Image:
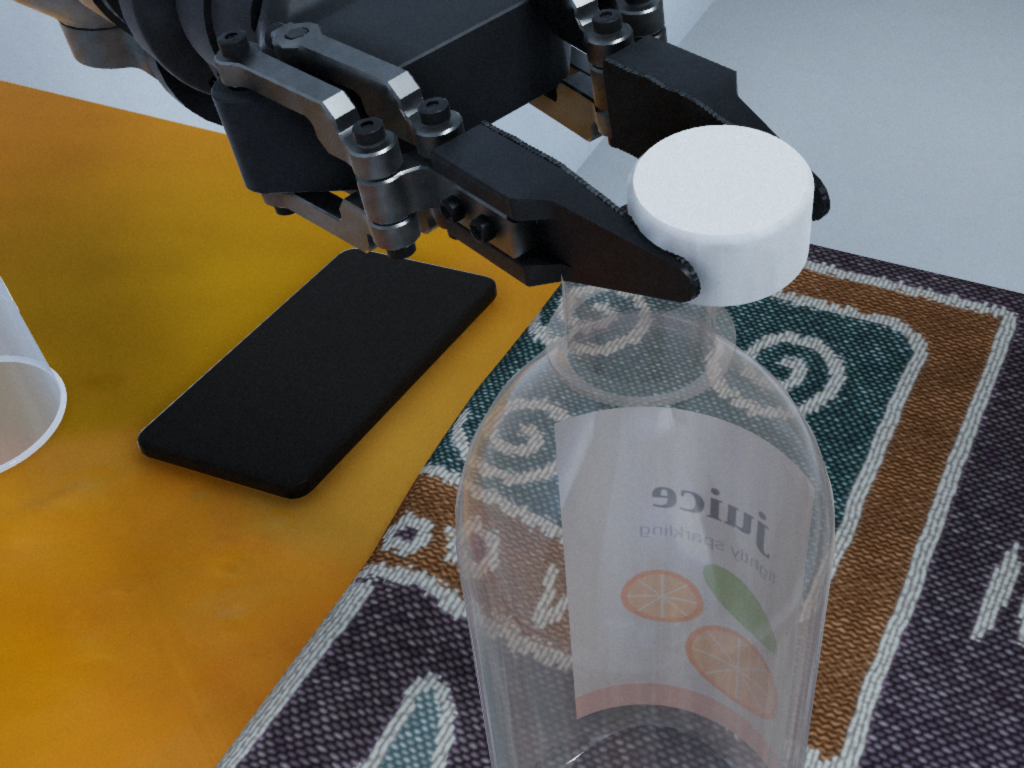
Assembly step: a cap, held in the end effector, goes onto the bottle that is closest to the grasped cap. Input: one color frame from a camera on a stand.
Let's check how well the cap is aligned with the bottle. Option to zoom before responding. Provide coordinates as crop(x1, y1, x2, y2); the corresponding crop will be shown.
crop(350, 0, 940, 590)
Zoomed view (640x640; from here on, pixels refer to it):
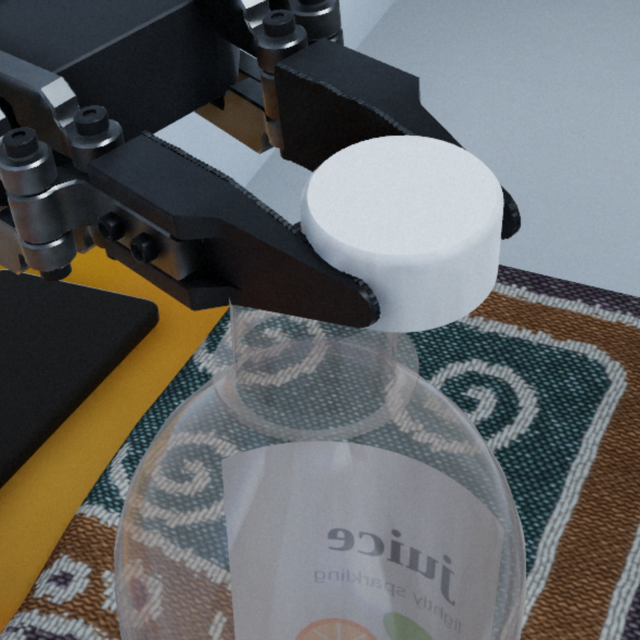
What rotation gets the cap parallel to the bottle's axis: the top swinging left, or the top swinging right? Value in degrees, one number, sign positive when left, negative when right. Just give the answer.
-0.8
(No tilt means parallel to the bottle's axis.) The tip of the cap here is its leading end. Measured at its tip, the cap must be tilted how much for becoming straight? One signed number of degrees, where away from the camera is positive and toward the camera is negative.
-4.7°
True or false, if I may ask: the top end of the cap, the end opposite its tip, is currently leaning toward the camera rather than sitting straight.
True
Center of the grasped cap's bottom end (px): (399, 264)
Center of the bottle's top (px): (313, 360)
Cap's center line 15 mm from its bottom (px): (400, 194)
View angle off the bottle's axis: 49.0°
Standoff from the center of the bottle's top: 20.2 mm
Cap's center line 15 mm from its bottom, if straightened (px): (402, 190)
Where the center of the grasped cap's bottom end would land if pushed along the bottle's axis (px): (396, 355)
